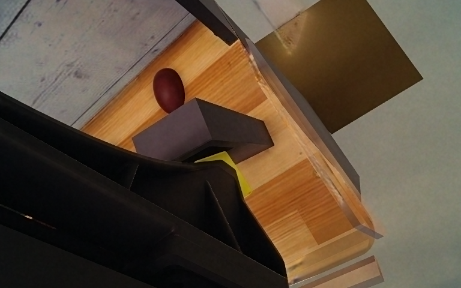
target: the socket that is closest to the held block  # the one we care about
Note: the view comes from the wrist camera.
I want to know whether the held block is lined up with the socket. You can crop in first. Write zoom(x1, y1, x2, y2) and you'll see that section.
zoom(110, 100, 250, 240)
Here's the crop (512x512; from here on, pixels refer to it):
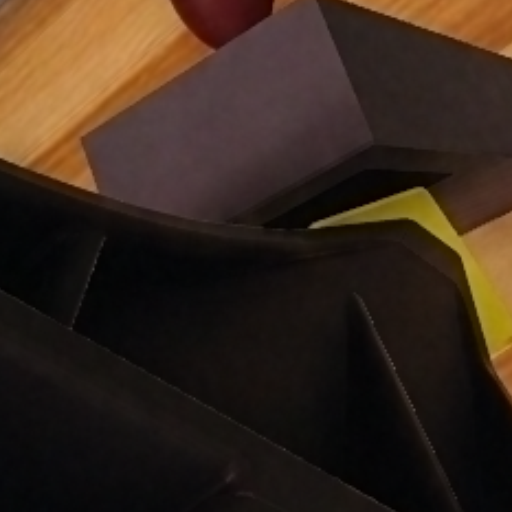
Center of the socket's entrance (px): (336, 212)
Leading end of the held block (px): (317, 247)
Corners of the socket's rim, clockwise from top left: (205, 255), (365, 168), (454, 173), (313, 247)
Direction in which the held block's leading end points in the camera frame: [-0.54, -0.81, 0.23]
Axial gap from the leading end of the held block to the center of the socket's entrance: 4 mm
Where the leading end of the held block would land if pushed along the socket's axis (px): (308, 223)

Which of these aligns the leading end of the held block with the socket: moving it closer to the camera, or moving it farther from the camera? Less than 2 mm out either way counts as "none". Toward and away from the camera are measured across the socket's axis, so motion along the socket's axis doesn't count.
none

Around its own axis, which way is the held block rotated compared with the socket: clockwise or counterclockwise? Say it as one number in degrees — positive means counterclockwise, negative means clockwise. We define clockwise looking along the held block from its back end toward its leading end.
13

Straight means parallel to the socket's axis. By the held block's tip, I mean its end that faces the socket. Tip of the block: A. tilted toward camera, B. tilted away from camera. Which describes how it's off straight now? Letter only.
B

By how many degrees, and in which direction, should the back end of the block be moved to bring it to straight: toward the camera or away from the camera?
3°, away from the camera

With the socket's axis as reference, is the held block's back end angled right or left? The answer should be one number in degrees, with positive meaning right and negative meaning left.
10

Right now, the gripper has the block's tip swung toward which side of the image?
Left
